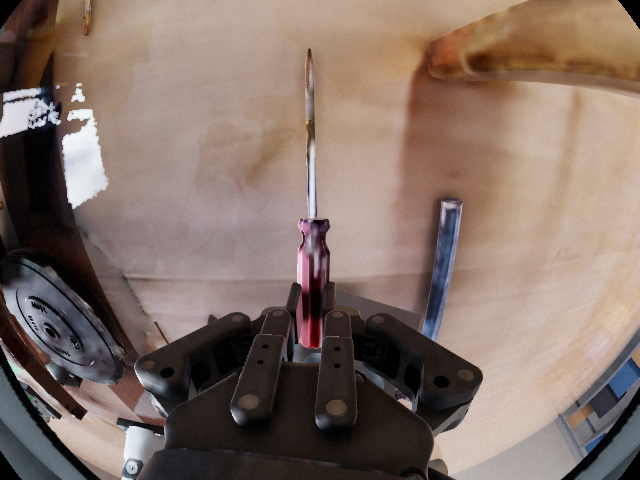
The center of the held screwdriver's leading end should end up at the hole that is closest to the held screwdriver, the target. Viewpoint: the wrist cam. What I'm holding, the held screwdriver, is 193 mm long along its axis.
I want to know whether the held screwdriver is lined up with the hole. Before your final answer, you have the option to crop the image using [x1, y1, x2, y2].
[200, 210, 400, 410]
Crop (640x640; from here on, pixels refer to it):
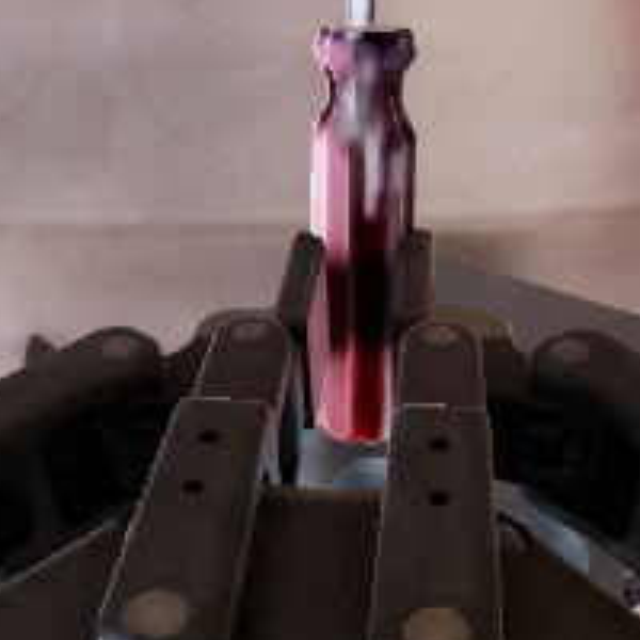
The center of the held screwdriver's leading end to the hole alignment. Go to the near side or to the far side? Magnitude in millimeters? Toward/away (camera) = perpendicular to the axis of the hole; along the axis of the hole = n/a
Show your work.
Leading end at (362, 426), hole at (380, 496)
Gap along the axis ≈ 14.4 mm
Pushed straight in, it lands at (364, 465)
Its miss has a component of 32.3 px to the far side
Scale that way ≈ 3.61 px/mm
Offset = 32.3 / 3.61 = 8.9 mm
So: 8.9 mm to the near side
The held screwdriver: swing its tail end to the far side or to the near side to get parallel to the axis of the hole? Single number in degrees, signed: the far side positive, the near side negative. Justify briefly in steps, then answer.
If it were straight, the held screwdriver would be seen about 38° from end-on
It's seen about 57° from end-on
Its tail end leans 57 - 38 = 19° to the far side, so its leading end points to the near side
So: -19
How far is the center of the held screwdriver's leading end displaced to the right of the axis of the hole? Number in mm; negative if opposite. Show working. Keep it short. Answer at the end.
Leading end at (362, 426), hole at (380, 496)
Gap along the axis ≈ 14.4 mm
Pushed straight in, it lands at (364, 465)
Its miss has a component of 13.6 px left
Scale that way ≈ 4.55 px/mm
Offset = 13.6 / 4.55 = 3.0 mm
So: -3.0
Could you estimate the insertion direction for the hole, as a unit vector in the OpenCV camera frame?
[0.02, 0.87, 0.49]
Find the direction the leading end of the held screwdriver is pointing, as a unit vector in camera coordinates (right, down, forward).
[-0.01, 0.98, 0.18]
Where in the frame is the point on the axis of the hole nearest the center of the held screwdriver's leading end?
(378, 459)
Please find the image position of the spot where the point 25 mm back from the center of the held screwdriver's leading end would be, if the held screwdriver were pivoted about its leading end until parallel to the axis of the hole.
(356, 346)
